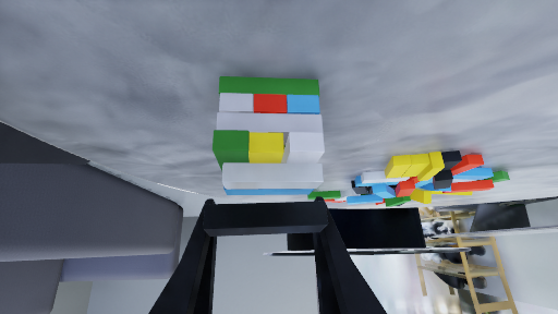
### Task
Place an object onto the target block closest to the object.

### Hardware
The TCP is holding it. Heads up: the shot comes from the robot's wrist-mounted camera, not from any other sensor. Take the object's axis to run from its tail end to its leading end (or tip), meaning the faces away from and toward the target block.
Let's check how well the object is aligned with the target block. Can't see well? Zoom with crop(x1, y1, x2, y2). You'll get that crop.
crop(190, 110, 360, 280)
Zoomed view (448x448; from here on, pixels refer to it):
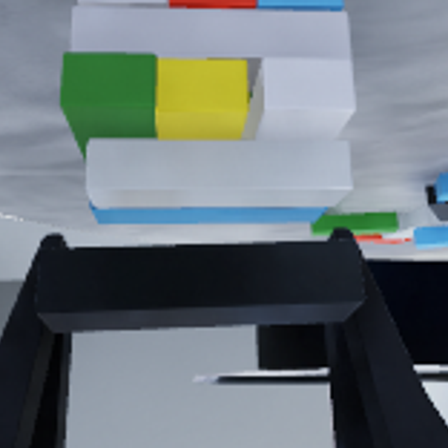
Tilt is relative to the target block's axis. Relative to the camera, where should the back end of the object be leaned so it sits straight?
Away from the camera
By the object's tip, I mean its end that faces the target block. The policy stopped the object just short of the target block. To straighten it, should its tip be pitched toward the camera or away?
Its tip should be pitched toward the camera.
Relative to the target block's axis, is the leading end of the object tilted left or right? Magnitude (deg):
left, 1 deg
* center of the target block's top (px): (201, 126)
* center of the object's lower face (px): (200, 257)
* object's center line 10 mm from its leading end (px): (202, 317)
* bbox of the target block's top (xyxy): [153, 110, 251, 140]
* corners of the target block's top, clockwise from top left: (153, 110), (251, 111), (242, 140), (155, 139)
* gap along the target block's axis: 23.7 mm
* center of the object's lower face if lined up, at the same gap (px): (202, 257)
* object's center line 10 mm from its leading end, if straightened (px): (201, 318)
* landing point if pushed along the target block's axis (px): (199, 126)
